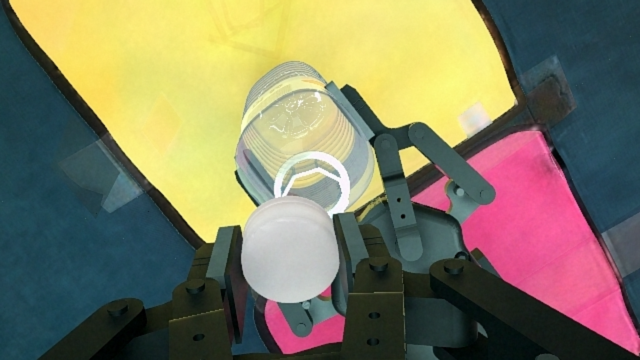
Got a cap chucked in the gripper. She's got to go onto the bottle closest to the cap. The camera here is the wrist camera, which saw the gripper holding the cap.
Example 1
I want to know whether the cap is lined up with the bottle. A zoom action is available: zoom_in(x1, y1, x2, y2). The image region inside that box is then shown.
zoom_in(210, 100, 460, 350)
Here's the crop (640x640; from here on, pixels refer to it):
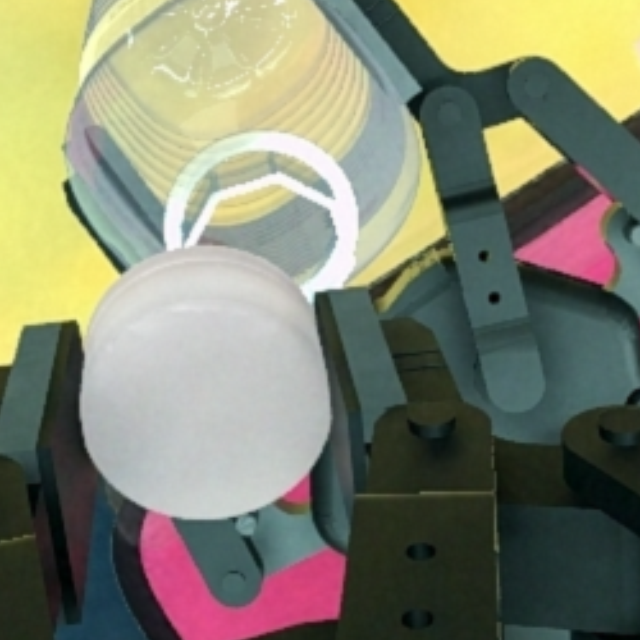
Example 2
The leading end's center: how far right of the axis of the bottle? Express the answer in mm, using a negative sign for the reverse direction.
-11.6
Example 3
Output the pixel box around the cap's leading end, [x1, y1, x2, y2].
[84, 244, 321, 454]
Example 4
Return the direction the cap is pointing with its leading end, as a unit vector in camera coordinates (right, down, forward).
[-0.07, -0.39, 0.92]
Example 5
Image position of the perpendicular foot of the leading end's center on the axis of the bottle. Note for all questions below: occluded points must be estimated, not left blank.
(286, 323)
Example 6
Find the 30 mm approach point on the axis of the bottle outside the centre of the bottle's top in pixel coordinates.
(288, 333)
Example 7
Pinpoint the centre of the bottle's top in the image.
(268, 257)
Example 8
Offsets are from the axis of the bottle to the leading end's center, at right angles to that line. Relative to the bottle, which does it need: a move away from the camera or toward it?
toward
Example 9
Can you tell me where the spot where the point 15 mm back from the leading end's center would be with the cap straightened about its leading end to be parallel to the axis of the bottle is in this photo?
(209, 400)
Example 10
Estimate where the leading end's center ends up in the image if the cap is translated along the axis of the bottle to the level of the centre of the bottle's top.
(195, 283)
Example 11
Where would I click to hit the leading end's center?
(203, 352)
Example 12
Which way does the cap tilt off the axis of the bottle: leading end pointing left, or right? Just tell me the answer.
right
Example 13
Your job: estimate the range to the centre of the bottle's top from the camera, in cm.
22.2 cm
